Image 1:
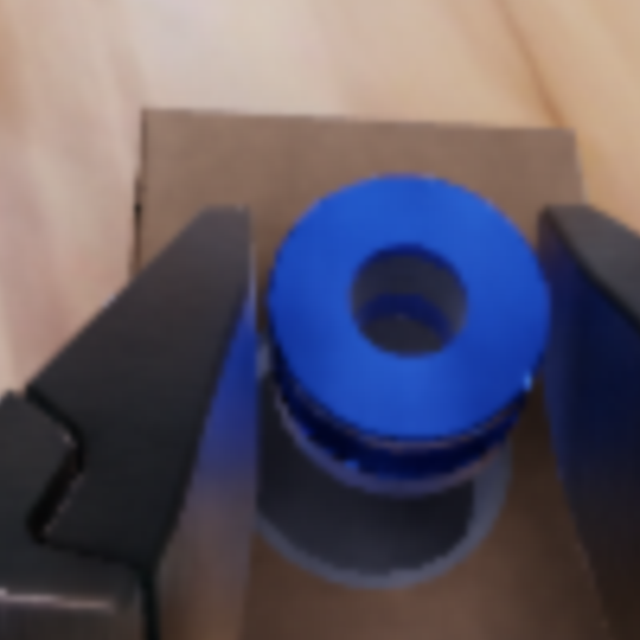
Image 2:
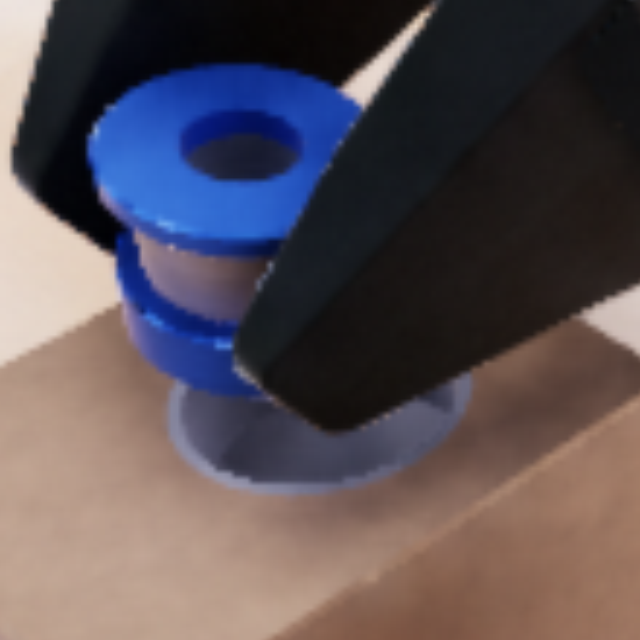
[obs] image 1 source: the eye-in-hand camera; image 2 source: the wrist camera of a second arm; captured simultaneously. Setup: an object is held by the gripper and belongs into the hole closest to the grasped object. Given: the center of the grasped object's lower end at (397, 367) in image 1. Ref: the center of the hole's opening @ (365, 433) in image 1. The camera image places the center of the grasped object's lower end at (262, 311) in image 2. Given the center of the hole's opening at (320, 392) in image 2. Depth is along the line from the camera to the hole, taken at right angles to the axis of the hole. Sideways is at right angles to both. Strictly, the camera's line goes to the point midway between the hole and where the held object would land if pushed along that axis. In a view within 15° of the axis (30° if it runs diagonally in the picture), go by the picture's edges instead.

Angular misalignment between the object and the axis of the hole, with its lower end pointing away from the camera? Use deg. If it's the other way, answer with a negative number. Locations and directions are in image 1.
+7
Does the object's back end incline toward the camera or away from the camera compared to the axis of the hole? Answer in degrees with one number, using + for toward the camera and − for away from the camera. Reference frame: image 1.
+7
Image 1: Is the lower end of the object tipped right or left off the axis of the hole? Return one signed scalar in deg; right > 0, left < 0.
+5
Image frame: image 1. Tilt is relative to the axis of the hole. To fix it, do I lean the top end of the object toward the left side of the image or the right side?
Right side
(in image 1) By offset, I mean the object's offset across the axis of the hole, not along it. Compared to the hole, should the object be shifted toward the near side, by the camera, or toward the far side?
Toward the near side, 3 mm.
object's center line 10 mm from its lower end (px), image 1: (404, 320)
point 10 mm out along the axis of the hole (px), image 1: (388, 385)
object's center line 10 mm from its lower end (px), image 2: (247, 196)
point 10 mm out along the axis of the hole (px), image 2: (291, 284)
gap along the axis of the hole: 8 mm
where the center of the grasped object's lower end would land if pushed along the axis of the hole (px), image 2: (288, 399)
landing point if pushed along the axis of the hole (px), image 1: (378, 407)
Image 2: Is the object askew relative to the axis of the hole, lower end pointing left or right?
left
